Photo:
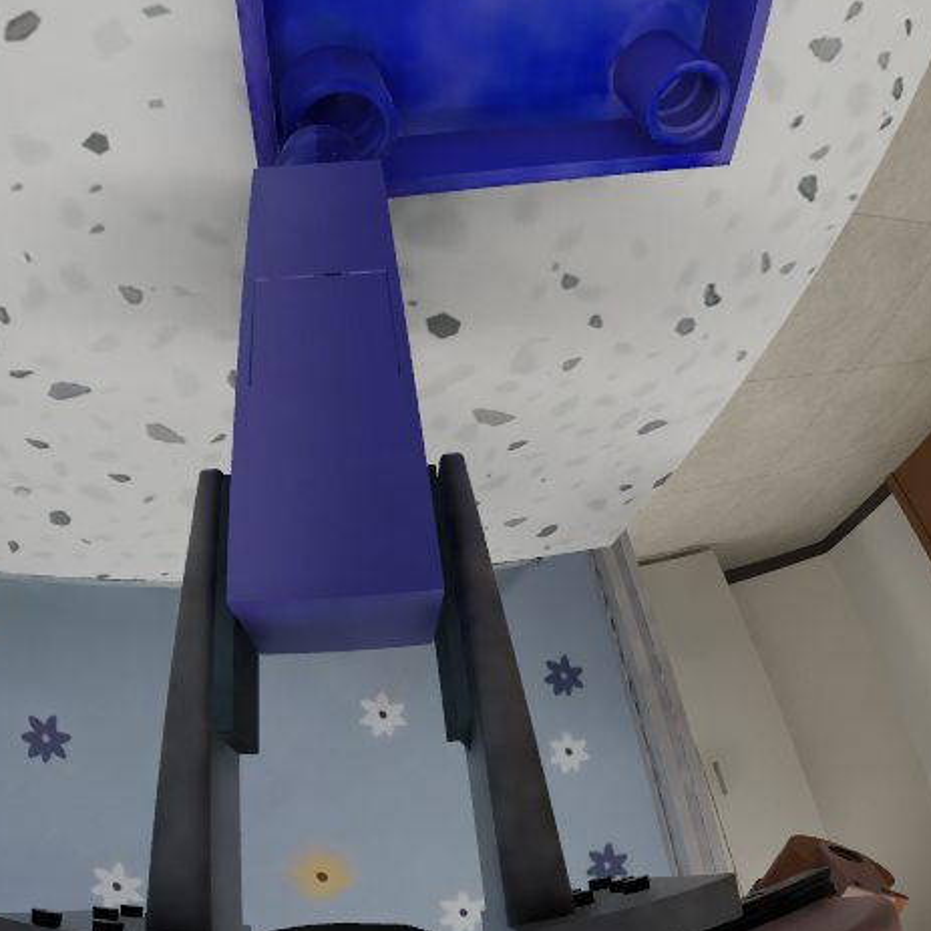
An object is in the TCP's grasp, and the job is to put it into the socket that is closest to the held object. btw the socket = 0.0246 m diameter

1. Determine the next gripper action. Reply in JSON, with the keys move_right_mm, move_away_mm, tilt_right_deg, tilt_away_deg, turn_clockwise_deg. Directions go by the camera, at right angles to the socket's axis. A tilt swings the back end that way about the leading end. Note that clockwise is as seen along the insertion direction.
{"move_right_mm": 7.5, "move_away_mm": -1.4, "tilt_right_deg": 5, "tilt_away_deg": -2, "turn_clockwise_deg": 0}
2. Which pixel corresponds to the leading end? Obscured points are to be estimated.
(319, 155)
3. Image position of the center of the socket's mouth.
(341, 131)
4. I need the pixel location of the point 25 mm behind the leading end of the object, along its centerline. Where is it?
(321, 212)
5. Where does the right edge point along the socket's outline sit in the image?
(385, 121)
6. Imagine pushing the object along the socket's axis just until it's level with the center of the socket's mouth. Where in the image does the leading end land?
(316, 141)
